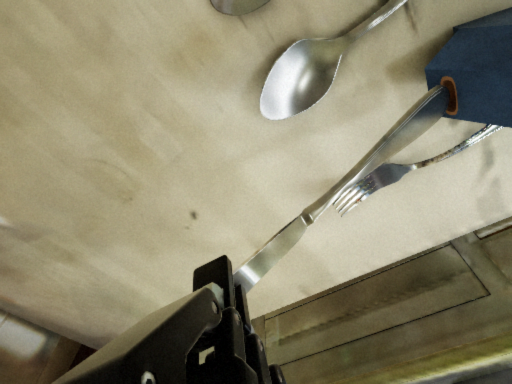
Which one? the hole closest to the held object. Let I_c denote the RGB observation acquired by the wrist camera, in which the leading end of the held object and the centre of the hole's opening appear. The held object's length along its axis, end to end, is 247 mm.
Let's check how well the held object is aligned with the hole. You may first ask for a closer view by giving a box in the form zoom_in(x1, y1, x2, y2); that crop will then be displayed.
zoom_in(352, 20, 512, 180)
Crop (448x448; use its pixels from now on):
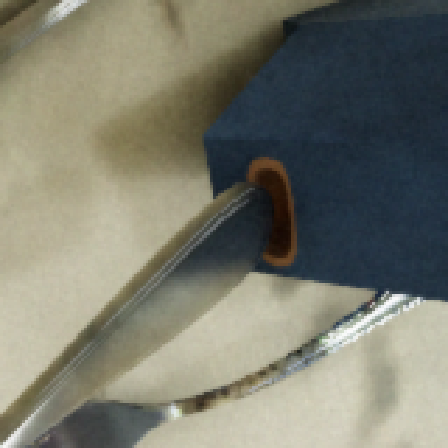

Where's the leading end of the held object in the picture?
(266, 208)

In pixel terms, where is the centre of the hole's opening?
(272, 214)

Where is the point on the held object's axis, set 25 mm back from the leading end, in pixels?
(187, 278)

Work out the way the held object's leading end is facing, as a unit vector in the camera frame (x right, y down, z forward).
[0.75, -0.65, 0.11]

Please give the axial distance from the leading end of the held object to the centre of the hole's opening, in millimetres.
4

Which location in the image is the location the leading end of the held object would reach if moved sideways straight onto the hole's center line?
(261, 226)

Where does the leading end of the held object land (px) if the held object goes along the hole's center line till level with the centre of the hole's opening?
(276, 195)

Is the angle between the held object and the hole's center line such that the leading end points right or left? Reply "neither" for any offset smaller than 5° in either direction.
Right

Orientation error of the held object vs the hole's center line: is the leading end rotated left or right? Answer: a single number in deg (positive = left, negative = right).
-7

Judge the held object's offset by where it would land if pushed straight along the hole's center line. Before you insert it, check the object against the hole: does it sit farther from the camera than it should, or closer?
Closer

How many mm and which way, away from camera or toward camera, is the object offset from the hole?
5 mm toward the camera.

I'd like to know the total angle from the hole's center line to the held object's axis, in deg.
7
